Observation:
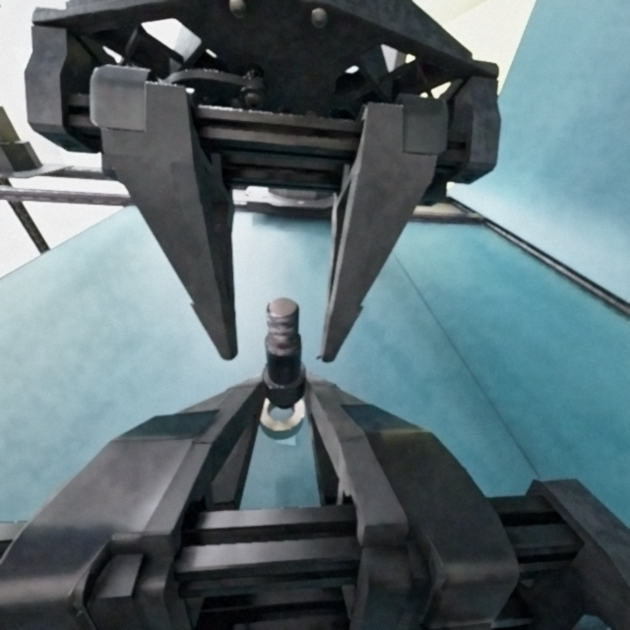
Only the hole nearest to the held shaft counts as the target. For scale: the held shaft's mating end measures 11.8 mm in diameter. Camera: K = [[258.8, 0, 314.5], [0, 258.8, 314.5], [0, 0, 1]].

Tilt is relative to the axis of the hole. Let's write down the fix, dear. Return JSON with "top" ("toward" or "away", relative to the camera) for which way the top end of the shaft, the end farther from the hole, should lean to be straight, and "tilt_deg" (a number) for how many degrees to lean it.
{"top": "away", "tilt_deg": 5}
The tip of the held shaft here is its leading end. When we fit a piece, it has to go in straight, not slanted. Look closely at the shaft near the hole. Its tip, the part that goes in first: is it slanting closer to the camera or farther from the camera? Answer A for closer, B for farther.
B
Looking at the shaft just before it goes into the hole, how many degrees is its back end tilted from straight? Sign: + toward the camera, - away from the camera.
+5°
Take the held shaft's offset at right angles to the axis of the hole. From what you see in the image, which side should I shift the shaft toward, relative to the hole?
The left
